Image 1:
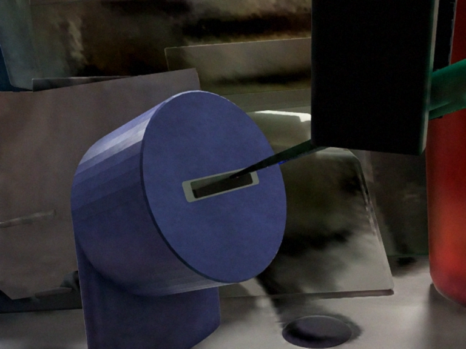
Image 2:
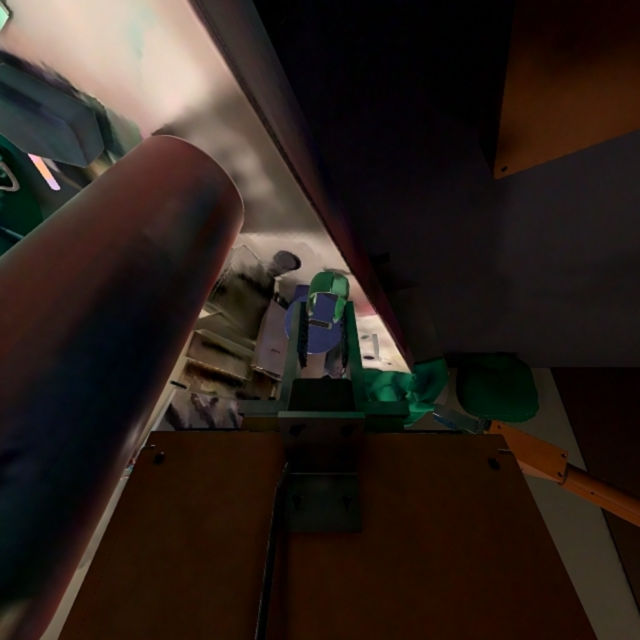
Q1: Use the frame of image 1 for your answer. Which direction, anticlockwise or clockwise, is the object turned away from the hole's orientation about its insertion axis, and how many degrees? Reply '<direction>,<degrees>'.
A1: anticlockwise,3
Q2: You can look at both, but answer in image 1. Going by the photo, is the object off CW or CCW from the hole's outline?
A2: It's off 3° CCW.
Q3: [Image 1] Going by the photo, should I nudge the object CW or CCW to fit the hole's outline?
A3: Nudge it 3° CW.
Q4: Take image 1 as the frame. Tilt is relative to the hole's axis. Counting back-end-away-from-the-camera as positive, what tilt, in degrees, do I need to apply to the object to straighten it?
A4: -6 degrees
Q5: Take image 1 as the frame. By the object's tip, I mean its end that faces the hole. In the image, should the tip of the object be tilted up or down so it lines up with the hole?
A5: up
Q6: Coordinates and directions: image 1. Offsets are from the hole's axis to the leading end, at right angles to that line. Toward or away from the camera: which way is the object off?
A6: Toward the camera
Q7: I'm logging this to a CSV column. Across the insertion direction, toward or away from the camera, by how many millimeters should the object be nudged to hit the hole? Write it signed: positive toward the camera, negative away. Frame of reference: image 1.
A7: -4.4
